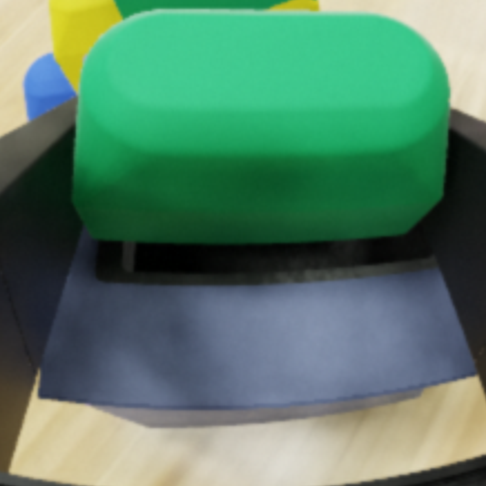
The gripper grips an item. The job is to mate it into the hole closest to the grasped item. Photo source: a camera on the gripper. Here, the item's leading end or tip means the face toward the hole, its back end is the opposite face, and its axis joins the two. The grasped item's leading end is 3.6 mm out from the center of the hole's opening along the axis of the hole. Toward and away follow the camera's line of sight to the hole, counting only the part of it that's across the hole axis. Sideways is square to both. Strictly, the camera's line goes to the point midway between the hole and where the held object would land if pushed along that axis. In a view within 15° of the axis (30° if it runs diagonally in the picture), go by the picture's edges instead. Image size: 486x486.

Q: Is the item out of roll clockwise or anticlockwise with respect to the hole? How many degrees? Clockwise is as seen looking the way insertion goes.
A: clockwise, 1°
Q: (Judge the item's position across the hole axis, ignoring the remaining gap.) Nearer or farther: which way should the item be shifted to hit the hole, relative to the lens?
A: Nearer
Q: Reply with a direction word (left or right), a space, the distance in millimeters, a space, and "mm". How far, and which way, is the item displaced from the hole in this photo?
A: left 7.9 mm
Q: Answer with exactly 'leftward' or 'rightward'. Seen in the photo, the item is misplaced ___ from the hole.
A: leftward
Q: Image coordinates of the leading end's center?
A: (251, 172)
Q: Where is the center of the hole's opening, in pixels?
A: (281, 198)
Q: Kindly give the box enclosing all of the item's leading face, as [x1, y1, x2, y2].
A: [89, 104, 408, 239]
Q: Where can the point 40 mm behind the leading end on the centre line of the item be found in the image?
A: (276, 58)
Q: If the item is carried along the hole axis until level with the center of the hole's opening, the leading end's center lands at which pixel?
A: (249, 179)
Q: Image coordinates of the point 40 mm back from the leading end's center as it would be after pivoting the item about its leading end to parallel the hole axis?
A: (278, 54)
